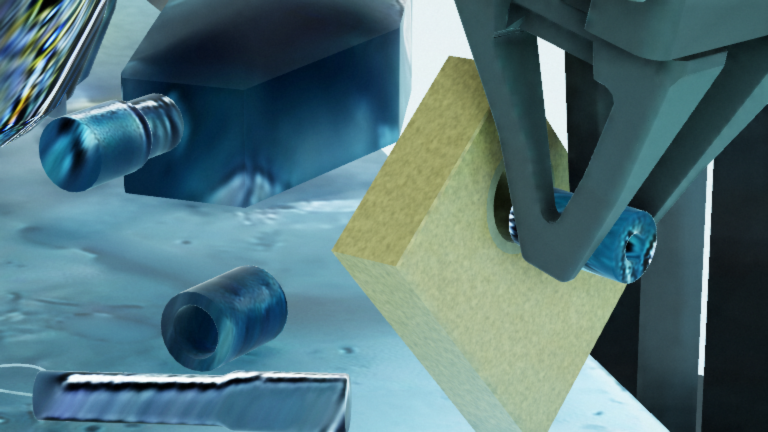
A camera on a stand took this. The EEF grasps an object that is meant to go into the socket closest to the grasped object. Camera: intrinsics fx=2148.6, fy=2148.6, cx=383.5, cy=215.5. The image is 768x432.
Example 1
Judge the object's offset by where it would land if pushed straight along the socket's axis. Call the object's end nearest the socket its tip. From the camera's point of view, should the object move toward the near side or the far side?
Toward the near side.
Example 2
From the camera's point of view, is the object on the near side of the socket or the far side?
The far side.
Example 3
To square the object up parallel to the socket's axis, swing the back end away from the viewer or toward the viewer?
Away
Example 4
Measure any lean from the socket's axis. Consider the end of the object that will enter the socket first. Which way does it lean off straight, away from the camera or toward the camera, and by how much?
Away from the camera, 1.9°
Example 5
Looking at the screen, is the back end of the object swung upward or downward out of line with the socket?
downward
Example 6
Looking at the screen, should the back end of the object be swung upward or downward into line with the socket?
upward
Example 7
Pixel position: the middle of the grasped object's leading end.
[529, 214]
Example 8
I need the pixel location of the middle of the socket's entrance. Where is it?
[521, 197]
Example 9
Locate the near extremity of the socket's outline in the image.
[495, 192]
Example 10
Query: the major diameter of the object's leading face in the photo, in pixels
66
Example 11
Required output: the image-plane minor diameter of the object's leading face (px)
39
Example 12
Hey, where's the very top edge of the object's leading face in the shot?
[538, 182]
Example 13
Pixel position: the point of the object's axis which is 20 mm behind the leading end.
[593, 234]
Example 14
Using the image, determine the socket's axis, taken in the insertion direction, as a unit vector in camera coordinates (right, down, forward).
[-0.77, -0.17, 0.62]
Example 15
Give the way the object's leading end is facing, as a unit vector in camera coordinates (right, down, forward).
[-0.73, -0.25, 0.64]
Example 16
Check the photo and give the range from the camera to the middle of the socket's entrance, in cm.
53.1 cm
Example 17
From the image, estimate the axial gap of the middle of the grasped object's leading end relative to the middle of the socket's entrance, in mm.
1.4
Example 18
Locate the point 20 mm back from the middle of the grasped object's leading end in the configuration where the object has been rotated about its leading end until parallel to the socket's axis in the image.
[596, 228]
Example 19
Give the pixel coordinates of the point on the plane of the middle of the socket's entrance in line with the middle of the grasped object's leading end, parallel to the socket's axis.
[524, 213]
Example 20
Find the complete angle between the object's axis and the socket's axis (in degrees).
4.9
